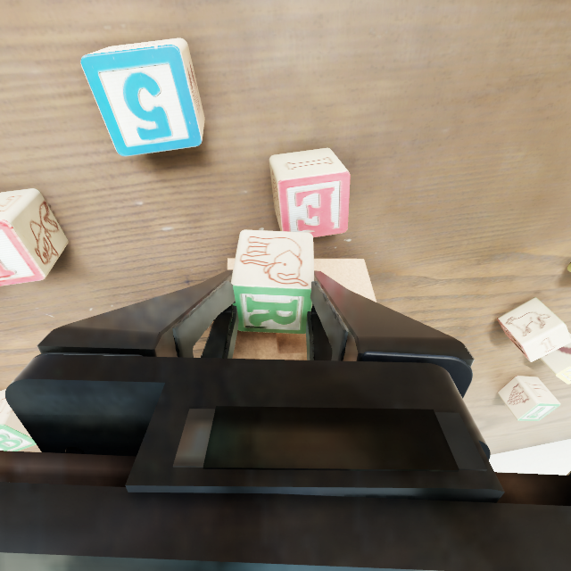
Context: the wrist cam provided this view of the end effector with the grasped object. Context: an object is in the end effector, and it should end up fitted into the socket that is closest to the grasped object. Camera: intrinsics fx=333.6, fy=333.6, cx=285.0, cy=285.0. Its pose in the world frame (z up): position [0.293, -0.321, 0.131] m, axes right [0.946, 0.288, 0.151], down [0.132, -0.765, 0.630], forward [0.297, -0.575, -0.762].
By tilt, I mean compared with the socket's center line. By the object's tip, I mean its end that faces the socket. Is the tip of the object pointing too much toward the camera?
Yes
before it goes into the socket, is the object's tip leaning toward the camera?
yes
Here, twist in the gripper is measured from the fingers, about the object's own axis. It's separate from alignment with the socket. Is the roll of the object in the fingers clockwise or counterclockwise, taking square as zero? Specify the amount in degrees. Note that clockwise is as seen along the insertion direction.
0 deg
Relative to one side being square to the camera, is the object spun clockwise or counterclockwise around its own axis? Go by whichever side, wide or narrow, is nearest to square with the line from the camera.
clockwise
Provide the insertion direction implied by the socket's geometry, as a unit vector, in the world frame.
[0.17, -0.93, -0.32]
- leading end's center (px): [274, 304]
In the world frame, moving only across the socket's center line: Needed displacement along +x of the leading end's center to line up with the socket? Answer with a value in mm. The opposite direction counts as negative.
17
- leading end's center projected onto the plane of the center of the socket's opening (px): [271, 314]
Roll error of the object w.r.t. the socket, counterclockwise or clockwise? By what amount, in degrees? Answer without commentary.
clockwise, 9 deg
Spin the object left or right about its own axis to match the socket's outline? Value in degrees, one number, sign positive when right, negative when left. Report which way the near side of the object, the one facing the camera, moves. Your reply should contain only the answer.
9
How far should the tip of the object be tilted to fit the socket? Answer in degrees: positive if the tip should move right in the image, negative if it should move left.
-9°
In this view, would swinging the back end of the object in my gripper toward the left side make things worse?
Yes
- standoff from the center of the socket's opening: 10 mm
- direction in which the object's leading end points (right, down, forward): [-0.03, 0.64, 0.77]
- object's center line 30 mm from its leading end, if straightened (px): [284, 264]
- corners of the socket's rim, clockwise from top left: [271, 293], [332, 292], [344, 350], [278, 353]
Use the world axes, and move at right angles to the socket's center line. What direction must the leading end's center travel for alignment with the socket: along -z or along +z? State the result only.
+z
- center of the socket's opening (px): [307, 321]
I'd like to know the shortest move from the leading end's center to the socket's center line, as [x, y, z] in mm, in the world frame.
[16.5, 1.8, 3.7]
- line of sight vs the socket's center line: 30 deg
